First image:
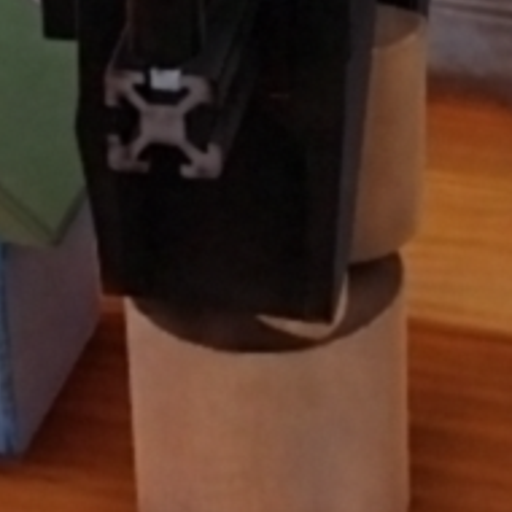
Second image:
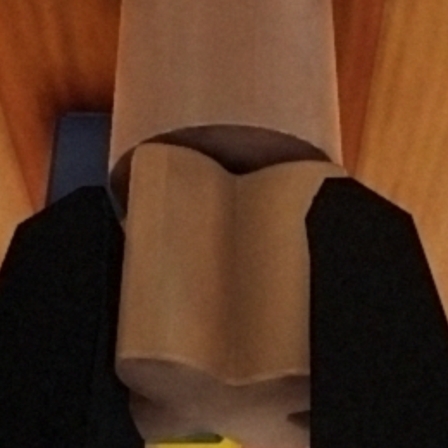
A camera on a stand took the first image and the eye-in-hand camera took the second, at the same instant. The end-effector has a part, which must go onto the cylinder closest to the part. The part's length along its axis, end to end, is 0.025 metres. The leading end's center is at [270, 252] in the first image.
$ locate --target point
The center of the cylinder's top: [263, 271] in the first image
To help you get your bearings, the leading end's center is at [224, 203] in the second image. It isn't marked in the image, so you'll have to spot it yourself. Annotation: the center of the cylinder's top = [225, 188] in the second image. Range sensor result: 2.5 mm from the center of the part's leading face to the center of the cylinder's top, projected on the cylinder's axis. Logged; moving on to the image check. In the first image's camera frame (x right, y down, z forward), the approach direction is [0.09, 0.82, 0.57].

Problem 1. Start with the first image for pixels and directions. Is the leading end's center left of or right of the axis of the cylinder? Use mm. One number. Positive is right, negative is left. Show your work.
Leading end at [270, 252], cylinder at [263, 271]
Gap along the axis ≈ 2.5 mm
Pushed straight on, it lands at [270, 272]
Its miss has a component of 7.2 px right
Scale that way ≈ 9.77 px/mm
Offset = 7.2 / 9.77 = 0.7 mm
So: 0.7
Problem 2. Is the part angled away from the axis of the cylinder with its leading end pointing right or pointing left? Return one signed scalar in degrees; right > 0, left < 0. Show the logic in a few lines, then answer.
Leading end at [270, 252]
10 mm back along its center line: [269, 170]
If it were straight, that would be at [267, 170]
The difference has a component of 2.4 px right
At about 9.95 px/mm, that's 2.4 / 9.95 = 0.2 mm
Its back end leans asin(0.2 / 10) = 1° that way, so its leading end points left
So: -1
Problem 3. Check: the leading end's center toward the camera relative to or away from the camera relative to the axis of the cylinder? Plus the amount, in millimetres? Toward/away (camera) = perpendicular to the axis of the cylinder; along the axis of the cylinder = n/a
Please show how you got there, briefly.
The first image: leading end at [270, 252], cylinder at [263, 271]
The second image: leading end at [224, 203], cylinder at [225, 188]
Let g be the gap along the axis, d the offset away from the first image's camera, and s the offset to the right in the first image
s ≈ 0.7 mm
In the first image it looks 1.9 mm out along the axis: 0.82 g + 0.57 d = 1.9
In the second image it looks 0.0 mm across the axis (right is positive): -0.95 d - 0.32 s = 0.0
Solving: g = 2.5 mm, d = -0.2 mm
So: toward, 0.2 mm
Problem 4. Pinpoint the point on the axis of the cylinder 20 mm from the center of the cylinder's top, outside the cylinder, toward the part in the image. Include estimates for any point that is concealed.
[257, 106]
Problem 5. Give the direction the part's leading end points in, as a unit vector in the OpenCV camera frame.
[0.07, 0.82, 0.57]
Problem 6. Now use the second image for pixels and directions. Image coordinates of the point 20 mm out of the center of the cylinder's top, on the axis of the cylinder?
[223, 345]
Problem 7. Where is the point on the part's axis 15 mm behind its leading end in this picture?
[222, 320]
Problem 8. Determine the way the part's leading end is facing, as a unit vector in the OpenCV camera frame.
[0.03, -0.79, 0.61]
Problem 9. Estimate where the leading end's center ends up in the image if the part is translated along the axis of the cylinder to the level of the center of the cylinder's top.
[225, 185]
